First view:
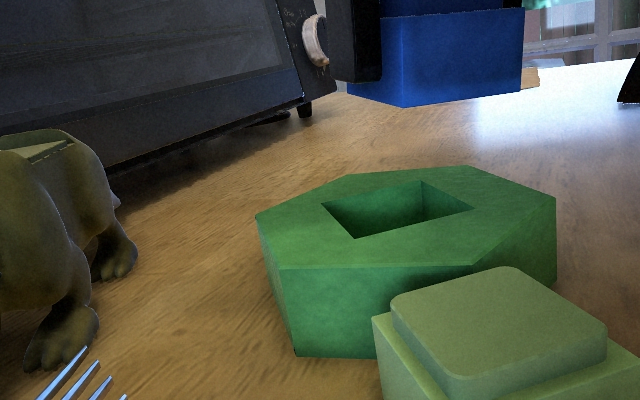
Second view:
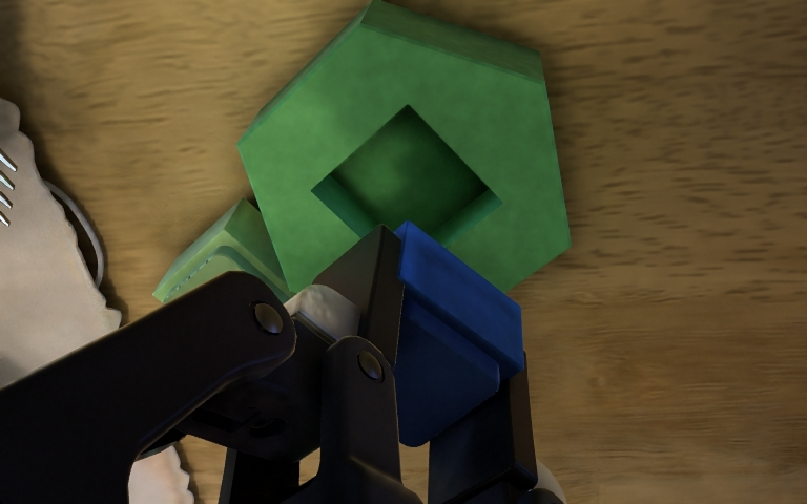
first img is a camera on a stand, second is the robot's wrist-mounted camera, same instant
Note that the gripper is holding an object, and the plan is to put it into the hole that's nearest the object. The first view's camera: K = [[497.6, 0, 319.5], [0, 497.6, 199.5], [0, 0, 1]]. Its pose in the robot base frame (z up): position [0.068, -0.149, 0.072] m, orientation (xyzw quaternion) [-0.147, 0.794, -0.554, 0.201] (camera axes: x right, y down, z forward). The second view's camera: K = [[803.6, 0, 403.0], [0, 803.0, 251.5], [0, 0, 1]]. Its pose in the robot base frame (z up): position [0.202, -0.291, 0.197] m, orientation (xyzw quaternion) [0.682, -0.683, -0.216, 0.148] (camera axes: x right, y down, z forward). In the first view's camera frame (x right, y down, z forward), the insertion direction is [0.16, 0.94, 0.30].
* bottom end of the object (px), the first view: [427, 92]
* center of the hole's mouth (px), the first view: [391, 205]
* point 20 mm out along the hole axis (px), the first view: [383, 136]
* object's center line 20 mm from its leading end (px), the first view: [427, 10]
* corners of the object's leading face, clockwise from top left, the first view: [346, 93], [446, 81], [521, 91], [402, 108]
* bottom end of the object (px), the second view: [415, 307]
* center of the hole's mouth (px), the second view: [406, 196]
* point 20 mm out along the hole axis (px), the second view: [397, 236]
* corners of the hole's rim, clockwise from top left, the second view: [309, 190], [407, 103], [503, 203], [404, 279]
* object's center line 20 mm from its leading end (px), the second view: [408, 371]
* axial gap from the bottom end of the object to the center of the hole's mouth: 30 mm
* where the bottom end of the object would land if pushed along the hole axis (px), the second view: [425, 240]
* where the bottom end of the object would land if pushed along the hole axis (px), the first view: [437, 200]
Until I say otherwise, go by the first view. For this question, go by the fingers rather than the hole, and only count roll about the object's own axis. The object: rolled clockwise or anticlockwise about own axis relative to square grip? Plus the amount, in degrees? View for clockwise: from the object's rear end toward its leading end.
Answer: anticlockwise, 5 degrees
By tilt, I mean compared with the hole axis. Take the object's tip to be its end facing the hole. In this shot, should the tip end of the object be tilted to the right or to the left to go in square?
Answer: It should be tilted to the right.
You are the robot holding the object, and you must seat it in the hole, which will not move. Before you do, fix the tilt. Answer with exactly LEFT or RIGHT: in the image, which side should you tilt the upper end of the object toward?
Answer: LEFT
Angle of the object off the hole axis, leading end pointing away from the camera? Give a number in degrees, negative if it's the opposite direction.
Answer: 1
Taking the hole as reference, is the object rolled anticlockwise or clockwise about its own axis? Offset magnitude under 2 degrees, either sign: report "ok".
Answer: anticlockwise
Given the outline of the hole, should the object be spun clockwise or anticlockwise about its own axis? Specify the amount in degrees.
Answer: clockwise, 5 degrees
